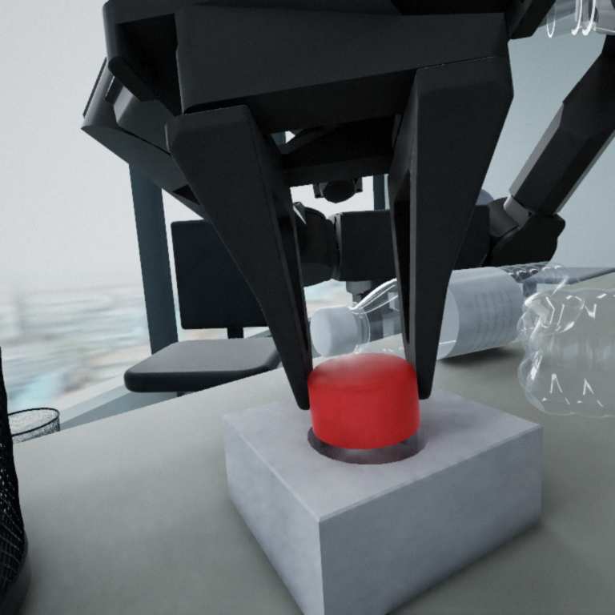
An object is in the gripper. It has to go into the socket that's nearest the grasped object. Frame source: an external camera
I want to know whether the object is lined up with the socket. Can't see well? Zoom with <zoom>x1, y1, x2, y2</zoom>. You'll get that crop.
<zoom>260, 280, 470, 490</zoom>
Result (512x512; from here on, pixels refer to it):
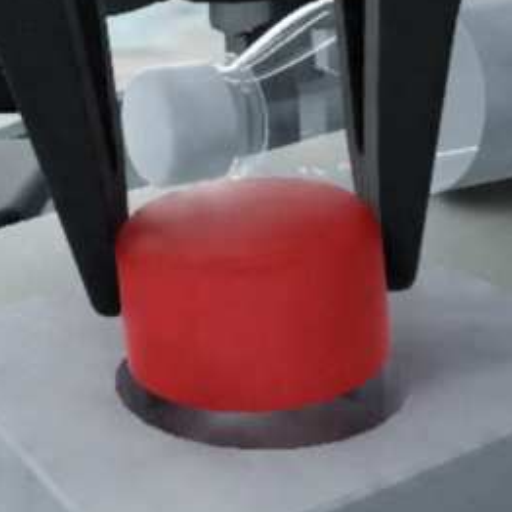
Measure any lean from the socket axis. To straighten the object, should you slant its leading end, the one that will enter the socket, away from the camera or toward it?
toward
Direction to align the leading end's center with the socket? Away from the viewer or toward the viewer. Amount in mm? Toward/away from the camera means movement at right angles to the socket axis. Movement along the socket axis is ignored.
toward, 0.6 mm
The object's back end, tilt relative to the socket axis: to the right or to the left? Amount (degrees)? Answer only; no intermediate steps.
left, 3°
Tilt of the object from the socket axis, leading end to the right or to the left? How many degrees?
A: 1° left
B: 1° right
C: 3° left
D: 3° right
D
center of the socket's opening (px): (259, 373)
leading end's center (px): (256, 344)
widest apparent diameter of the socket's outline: 296 px
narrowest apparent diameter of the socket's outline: 135 px
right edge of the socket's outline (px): (409, 372)
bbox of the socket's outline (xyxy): [115, 315, 410, 450]
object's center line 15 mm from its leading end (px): (243, 220)
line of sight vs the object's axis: 64°
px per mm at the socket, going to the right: 8.7
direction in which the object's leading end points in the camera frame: [0.12, 0.98, 0.17]
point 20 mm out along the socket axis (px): (252, 206)
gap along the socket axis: 3.3 mm
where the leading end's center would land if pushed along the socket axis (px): (257, 370)
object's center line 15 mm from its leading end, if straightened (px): (251, 219)
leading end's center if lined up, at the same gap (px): (258, 346)
